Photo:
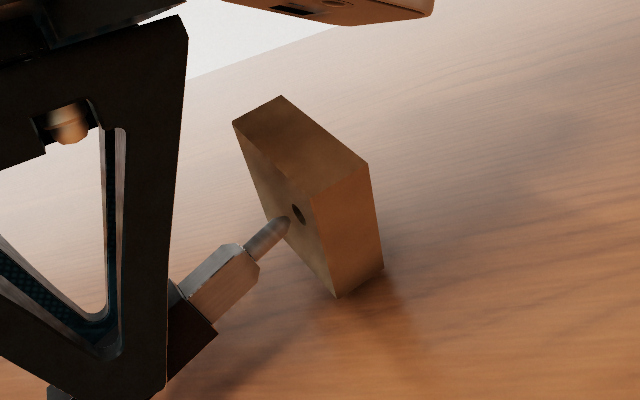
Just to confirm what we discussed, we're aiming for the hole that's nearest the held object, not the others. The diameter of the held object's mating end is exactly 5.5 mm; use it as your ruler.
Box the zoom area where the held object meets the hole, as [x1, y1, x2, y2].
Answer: [150, 150, 320, 320]
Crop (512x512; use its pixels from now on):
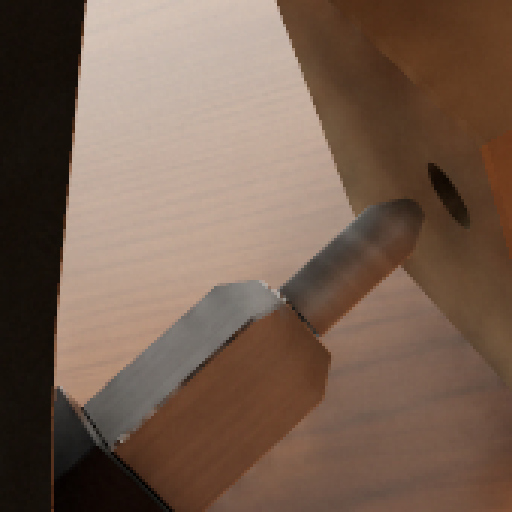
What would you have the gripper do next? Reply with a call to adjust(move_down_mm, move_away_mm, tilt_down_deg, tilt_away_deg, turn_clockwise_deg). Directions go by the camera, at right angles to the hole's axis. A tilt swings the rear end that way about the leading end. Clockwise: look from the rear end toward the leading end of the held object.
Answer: adjust(0.7, 1.4, -11, -4, 0)
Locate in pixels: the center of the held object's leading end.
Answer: [417, 205]
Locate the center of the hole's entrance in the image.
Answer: [448, 195]
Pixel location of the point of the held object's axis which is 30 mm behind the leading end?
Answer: [151, 450]
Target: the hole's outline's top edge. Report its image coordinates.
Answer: [428, 162]
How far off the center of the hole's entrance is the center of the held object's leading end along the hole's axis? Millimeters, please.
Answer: 3.2 mm
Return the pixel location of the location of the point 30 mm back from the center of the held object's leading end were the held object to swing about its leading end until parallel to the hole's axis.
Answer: [108, 394]
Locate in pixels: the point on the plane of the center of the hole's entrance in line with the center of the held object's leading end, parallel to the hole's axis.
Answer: [447, 186]
